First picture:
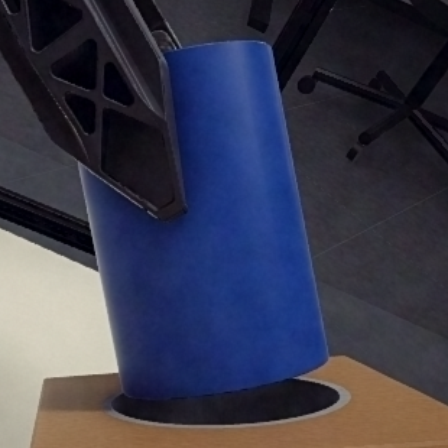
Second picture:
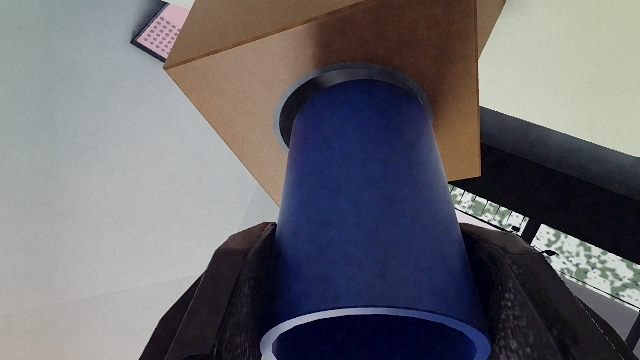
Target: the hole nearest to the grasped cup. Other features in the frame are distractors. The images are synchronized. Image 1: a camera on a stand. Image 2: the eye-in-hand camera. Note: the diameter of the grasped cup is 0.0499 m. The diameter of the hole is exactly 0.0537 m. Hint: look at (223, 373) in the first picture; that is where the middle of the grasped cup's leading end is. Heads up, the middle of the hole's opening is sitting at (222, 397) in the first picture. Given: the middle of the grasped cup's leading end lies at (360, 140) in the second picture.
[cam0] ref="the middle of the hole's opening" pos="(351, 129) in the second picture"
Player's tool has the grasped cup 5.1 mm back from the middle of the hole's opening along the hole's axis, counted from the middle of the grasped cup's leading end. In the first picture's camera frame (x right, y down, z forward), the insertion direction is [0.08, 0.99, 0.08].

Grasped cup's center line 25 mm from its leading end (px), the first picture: (204, 273)
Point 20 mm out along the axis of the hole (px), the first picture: (217, 315)
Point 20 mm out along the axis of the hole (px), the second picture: (352, 172)
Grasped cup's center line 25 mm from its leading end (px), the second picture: (363, 191)
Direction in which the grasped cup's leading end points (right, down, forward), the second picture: [0.04, -0.72, 0.69]
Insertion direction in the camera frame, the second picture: [0.04, -0.80, 0.60]
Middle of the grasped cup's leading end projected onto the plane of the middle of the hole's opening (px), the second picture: (360, 129)
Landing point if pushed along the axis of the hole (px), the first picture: (224, 394)
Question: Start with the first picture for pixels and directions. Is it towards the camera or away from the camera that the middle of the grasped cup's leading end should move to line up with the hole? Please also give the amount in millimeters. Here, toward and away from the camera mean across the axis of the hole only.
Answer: 3.1 mm towards
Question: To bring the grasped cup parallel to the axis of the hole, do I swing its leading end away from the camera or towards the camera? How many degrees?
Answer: 1° away
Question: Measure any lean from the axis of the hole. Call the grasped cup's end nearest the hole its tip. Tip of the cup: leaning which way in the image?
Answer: Right
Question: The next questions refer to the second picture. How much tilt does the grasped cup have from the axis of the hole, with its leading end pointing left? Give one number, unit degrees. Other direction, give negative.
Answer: 0
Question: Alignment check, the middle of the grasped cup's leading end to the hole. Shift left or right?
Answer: Left
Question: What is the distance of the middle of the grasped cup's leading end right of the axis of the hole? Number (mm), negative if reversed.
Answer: 3.2
